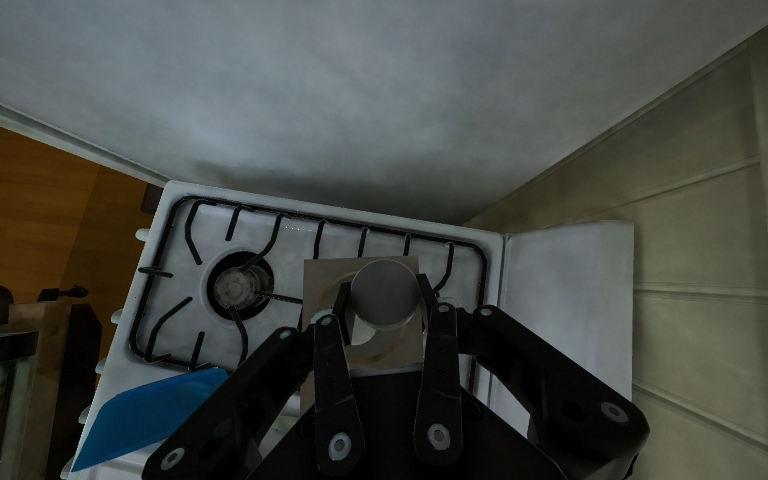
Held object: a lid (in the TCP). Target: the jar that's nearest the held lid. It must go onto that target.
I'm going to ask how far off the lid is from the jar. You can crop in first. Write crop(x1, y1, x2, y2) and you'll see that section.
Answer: crop(270, 200, 460, 390)
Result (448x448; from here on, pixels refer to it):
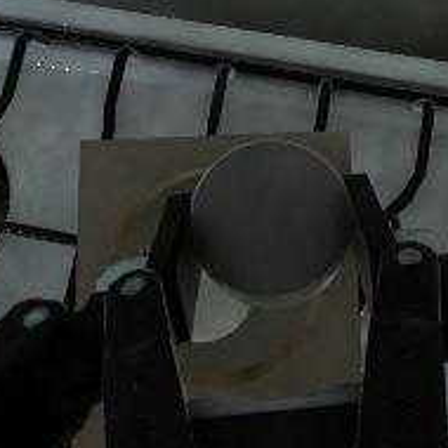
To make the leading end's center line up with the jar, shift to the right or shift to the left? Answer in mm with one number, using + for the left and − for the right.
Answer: 25.7
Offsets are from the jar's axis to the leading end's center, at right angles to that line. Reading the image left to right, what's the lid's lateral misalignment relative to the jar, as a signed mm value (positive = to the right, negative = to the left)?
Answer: +25.7 mm
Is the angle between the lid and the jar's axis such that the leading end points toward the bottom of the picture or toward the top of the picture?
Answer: down
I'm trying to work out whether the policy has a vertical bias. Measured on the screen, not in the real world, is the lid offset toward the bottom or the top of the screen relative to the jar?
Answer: Top
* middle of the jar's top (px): [199, 283]
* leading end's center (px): [271, 227]
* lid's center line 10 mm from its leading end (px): [270, 216]
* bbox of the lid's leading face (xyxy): [196, 156, 349, 308]
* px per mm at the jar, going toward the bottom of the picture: 3.0
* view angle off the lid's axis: 15.8 degrees
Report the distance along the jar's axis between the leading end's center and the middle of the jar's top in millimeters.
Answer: Unclear when looking along the axis: about 25 to 46 mm. A side view would help.
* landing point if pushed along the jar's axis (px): [273, 217]
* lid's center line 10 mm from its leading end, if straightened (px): [271, 230]
